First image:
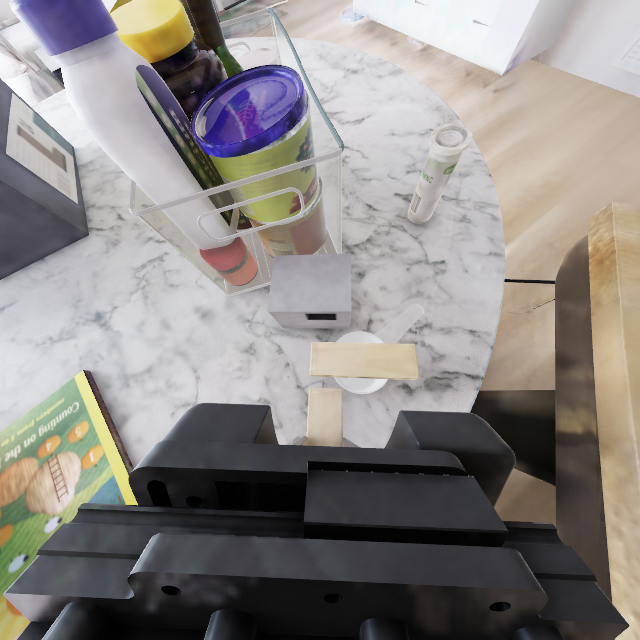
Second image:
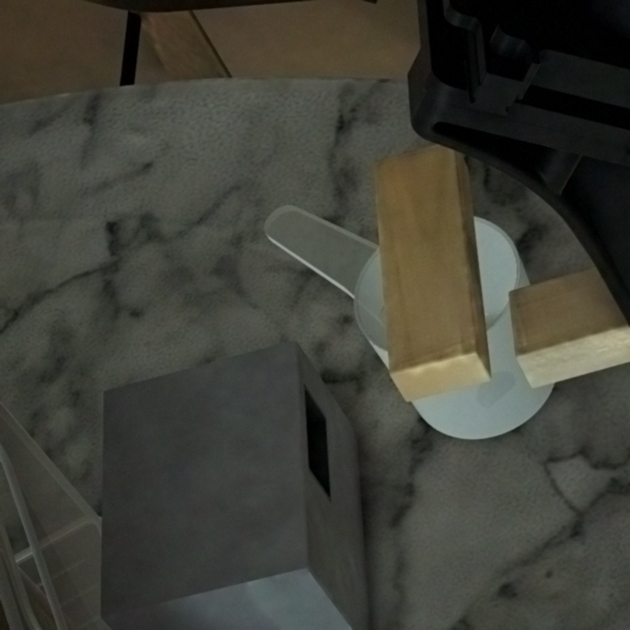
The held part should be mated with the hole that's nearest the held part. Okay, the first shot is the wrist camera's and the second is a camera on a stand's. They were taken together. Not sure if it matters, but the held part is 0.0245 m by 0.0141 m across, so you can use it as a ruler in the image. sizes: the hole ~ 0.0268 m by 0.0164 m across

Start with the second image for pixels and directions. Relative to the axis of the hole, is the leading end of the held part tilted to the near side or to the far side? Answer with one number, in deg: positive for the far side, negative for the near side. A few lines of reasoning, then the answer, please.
Leading end at (519, 340)
20 mm back along its center line: (590, 319)
If it were straight, that would be at (591, 321)
The difference has a component of 0.1 px to the near side
At about 0.53 px/mm, that's 0.1 / 0.53 = 0.2 mm
Its back end leans asin(0.2 / 20) = 1° that way, so its leading end points to the far side
Answer: 1

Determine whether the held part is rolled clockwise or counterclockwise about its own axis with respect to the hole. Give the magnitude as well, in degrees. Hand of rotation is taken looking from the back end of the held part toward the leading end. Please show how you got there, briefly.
Across its leading end, its midline runs from (515, 306) to (523, 374)
Matched to the hole, that would run from (514, 304) to (524, 376)
So it's rolled about 5° clockwise
Answer: 5 degrees clockwise

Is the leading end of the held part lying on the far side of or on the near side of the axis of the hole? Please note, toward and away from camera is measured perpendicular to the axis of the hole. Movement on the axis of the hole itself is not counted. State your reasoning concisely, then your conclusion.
The second image: leading end at (519, 340), hole at (317, 442)
The first image: leading end at (325, 388), hole at (321, 316)
Let g be the gap along the axis, d the offset away from the second image's camera, and s the offset downward in the second image
s ≈ -13.5 mm
In the second image it looks 59.2 mm out along the axis: 0.96 g + 0.27 d = 59.2
In the first image it looks 5.5 mm across the axis (right is positive): 0.68 d - 0.73 s = 5.5
Solving: g = 63.5 mm, d = -6.4 mm
Answer: Near side
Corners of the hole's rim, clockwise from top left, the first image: (305, 313), (335, 313), (336, 319), (308, 319)
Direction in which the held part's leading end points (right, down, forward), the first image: [0.03, -0.93, 0.35]
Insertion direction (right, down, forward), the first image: [0.04, -0.94, 0.33]
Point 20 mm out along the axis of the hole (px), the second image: (385, 425)
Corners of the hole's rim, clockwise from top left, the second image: (304, 387), (325, 419), (330, 498), (309, 467)
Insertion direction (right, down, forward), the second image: [-0.93, 0.25, 0.25]
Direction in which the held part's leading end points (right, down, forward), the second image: [-0.92, 0.27, 0.26]
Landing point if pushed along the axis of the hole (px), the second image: (299, 397)
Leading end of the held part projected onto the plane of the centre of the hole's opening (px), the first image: (327, 311)
